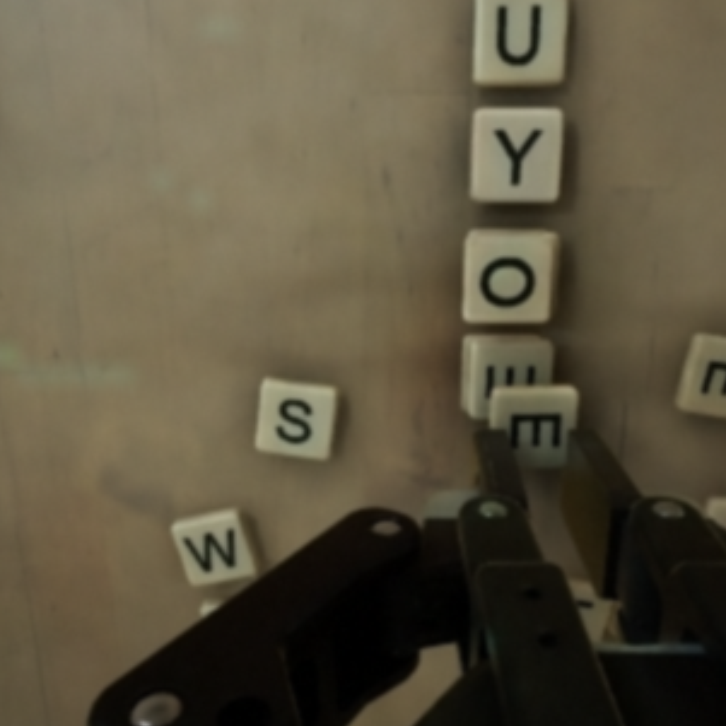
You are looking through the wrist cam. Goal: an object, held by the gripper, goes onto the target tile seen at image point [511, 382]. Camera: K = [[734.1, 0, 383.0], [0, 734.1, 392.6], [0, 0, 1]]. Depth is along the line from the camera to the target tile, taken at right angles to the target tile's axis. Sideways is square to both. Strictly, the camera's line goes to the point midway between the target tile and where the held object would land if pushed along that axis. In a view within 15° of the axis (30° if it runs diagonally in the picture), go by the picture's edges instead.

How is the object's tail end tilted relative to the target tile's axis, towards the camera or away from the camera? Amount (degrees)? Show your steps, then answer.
If it were straight, the object would be seen about 22° from end-on
It's seen about 22° from end-on
Its tail end leans 22 - 22 = 0°
Answer: 0°
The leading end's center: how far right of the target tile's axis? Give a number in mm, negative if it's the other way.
0.1
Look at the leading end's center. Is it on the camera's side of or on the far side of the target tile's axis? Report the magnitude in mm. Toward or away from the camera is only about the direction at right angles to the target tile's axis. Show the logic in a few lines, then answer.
Leading end at (531, 424), target tile at (511, 382)
Gap along the axis ≈ 5.4 mm
Pushed straight on, it lands at (527, 416)
Its miss has a component of 37.4 px away from the camera
Scale that way ≈ 4.0 px/mm
Offset = 37.4 / 4.0 = 9.4 mm
Answer: far side, 9.4 mm
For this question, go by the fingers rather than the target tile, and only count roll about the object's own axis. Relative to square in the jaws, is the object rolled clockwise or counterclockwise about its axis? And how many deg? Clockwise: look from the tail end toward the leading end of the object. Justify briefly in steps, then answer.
Across its leading end, its midline runs from (489, 425) to (572, 423)
Square in the fingers, that would run from (489, 424) to (572, 424)
So it's rolled about 1° counterclockwise
Answer: counterclockwise, 1°
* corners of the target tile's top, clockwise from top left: (472, 342), (555, 343), (549, 421), (469, 420)
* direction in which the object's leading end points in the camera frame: [0.00, -0.29, 0.96]
